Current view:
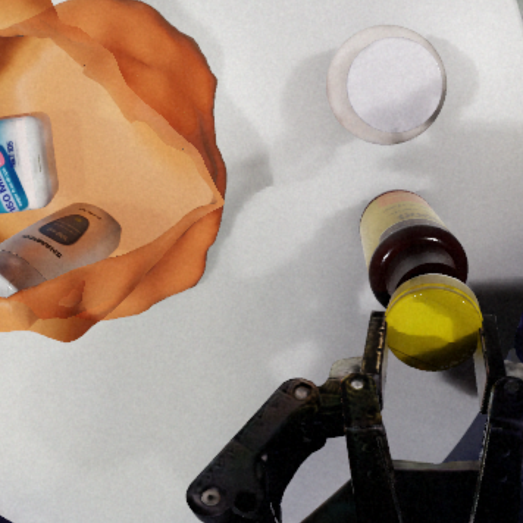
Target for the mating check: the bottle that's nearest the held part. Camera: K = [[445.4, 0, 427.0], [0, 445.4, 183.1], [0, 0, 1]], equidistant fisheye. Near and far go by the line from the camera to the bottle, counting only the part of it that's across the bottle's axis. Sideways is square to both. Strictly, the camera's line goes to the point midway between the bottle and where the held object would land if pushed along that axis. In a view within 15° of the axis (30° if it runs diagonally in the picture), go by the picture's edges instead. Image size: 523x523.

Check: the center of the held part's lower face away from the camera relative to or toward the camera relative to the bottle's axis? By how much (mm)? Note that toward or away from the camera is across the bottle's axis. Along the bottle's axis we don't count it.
Away, 5.0 mm
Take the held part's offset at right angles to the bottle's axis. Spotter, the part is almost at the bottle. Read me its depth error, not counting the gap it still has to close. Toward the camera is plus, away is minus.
-5.0 mm
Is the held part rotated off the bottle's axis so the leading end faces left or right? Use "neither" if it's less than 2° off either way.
Right
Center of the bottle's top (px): (430, 296)
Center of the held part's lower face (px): (433, 315)
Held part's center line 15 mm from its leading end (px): (432, 334)
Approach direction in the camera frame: [-0.21, -0.22, 0.95]
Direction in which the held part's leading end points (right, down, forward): [0.03, -0.23, 0.97]
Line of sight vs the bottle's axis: 30°
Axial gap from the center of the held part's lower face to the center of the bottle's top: 7.5 mm
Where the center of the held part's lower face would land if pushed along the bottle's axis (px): (430, 307)
